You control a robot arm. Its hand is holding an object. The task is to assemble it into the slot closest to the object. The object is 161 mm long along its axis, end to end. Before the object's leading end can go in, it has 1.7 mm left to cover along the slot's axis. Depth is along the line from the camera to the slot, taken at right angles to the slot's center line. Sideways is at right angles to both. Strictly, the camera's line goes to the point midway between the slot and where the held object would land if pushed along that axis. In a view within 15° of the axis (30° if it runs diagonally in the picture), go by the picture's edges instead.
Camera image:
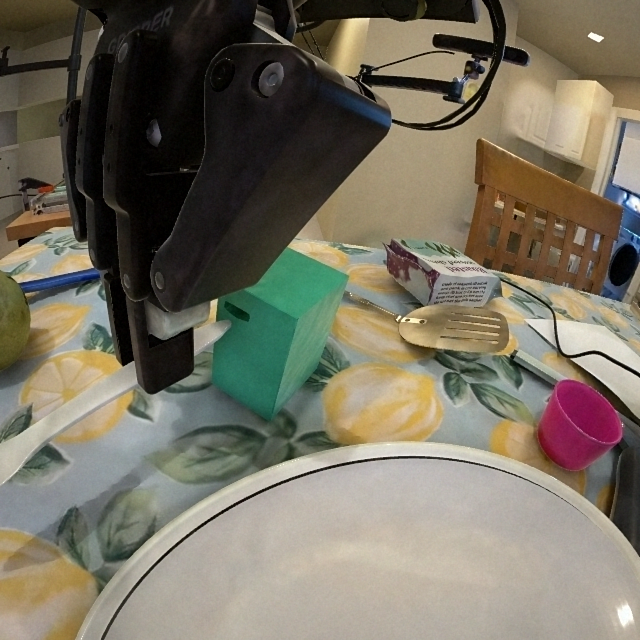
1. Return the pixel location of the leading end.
(229, 322)
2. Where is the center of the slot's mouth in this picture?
(236, 312)
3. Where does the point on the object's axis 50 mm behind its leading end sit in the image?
(135, 377)
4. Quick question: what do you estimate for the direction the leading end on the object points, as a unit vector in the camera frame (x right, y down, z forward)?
[0.54, -0.39, 0.74]
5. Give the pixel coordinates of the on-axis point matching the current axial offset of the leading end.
(234, 313)
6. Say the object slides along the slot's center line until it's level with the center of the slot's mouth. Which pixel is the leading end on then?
(232, 321)
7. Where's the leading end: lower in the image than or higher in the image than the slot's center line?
lower
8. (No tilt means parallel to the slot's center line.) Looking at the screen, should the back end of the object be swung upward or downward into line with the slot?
downward
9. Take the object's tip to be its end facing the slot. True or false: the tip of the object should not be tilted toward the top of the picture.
False
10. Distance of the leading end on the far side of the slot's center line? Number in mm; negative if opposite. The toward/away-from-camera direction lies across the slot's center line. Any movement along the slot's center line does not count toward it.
6
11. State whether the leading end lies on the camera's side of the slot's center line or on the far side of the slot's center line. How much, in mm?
far side, 6 mm
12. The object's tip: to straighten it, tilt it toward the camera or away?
Away, by 5°.
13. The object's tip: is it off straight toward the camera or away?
Toward, by 5°.
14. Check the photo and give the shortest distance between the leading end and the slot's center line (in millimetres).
6 mm
